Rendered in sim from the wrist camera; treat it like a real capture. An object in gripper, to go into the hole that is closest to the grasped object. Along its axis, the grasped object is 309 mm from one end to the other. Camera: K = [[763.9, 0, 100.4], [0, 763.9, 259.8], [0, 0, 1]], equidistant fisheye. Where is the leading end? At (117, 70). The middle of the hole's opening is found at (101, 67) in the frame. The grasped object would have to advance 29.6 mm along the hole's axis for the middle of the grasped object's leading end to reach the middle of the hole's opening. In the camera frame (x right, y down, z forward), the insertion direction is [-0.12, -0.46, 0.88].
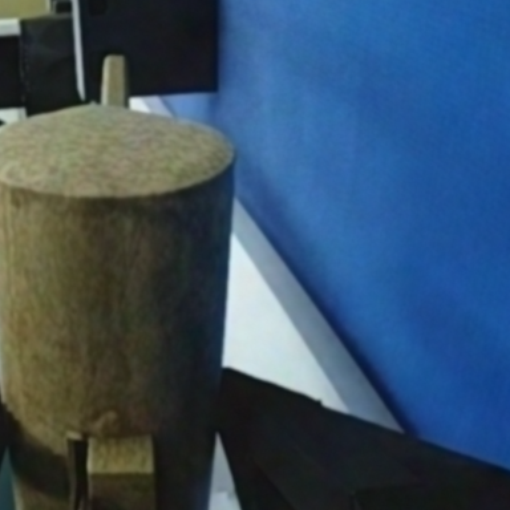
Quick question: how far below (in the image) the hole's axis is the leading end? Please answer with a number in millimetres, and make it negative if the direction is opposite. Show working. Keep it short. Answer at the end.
Leading end at (117, 70), hole at (101, 67)
Gap along the axis ≈ 29.6 mm
Pushed straight in, it lands at (109, 58)
Its miss has a component of 8.7 px toward the top of the picture
Scale that way ≈ 1.71 px/mm
Offset = 8.7 / 1.71 = 5.1 mm
So: -5.1
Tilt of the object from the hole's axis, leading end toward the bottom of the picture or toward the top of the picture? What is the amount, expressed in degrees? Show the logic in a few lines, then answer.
Leading end at (117, 70)
50 mm back along its center line: (117, 96)
If it were straight, that would be at (132, 95)
The difference has a component of 0.9 px toward the bottom of the picture
At about 2.06 px/mm, that's 0.9 / 2.06 = 0.4 mm
Its back end leans asin(0.4 / 50) = 0° that way
So: 0°
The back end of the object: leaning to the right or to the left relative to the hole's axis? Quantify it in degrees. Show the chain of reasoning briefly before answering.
Leading end at (117, 70)
50 mm back along its center line: (117, 96)
If it were straight, that would be at (132, 95)
The difference has a component of 15.0 px to the left
At about 2.13 px/mm, that's 15.0 / 2.13 = 7.0 mm
Its back end leans asin(7.0 / 50) = 8° that way, so its leading end points to the right
So: 8° left
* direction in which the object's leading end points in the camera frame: [0.02, -0.48, 0.88]
